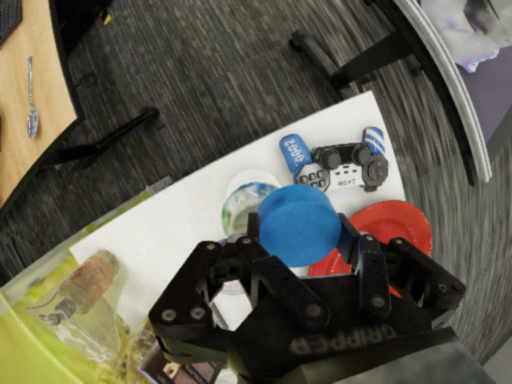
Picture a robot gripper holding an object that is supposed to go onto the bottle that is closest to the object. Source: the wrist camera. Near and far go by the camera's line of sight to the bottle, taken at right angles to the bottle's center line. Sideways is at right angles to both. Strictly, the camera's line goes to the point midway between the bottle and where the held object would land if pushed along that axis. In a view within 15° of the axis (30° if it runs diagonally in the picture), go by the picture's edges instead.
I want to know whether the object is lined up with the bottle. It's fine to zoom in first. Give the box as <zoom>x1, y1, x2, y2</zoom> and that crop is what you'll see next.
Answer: <zoom>210, 160, 400, 350</zoom>
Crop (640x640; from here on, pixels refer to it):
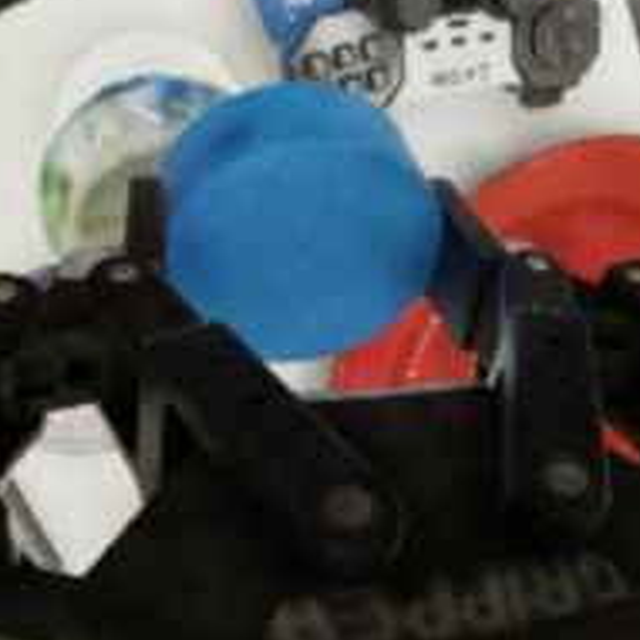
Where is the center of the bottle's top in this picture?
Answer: (170, 246)
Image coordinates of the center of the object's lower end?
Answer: (286, 200)
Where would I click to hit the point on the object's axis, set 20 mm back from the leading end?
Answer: (301, 258)
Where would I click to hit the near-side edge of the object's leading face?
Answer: (248, 89)
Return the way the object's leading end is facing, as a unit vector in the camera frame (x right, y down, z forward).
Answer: [-0.02, -0.49, 0.87]
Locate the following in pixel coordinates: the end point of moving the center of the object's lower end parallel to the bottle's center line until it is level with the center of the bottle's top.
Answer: (273, 178)
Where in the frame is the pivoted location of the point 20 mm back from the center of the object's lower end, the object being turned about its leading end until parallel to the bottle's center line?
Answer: (307, 235)
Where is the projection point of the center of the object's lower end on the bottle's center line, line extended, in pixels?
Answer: (175, 272)
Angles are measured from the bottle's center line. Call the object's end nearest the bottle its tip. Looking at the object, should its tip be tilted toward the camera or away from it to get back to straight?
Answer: away
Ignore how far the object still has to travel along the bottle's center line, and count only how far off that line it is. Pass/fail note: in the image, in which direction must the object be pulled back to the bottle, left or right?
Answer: Left
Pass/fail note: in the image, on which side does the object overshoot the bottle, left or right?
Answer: Right
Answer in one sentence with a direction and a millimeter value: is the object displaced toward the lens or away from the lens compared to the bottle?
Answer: It is displaced 7.4 mm toward the lens.
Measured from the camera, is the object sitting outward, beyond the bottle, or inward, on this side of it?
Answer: Inward
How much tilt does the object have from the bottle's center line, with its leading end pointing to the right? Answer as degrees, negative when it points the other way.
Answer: 7
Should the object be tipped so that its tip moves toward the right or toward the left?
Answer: Its tip should move toward the left.
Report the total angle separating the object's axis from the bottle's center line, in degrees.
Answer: 16°
